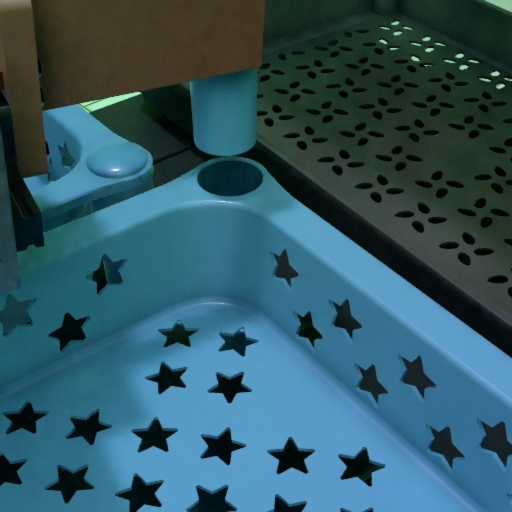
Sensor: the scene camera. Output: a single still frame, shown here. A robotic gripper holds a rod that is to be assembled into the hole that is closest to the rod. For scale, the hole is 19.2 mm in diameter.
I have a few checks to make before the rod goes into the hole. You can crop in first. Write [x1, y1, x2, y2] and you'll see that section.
[110, 10, 330, 230]
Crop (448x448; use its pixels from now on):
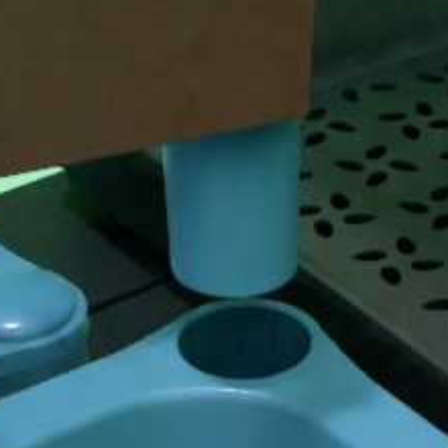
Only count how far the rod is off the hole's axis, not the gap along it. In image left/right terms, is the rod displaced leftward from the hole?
Yes
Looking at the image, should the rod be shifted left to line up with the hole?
No
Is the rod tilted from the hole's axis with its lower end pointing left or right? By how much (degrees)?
Right, 0.1°
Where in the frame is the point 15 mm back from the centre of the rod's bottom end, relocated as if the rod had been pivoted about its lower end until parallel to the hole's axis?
[232, 172]
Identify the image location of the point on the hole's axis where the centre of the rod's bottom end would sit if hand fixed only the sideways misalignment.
[242, 255]
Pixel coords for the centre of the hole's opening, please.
[244, 339]
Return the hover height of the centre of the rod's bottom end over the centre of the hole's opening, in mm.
14 mm
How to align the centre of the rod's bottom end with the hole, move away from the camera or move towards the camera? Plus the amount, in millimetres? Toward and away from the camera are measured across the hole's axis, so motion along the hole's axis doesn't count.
Away, 4 mm
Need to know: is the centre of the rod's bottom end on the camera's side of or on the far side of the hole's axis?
Camera's side
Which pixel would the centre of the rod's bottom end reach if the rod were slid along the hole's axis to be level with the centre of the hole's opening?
[237, 355]
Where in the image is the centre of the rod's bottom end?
[235, 270]
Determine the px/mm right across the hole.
6.9
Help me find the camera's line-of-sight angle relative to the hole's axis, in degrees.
56.4°
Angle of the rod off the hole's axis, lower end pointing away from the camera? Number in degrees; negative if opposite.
-1.0
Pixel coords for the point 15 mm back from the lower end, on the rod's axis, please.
[232, 172]
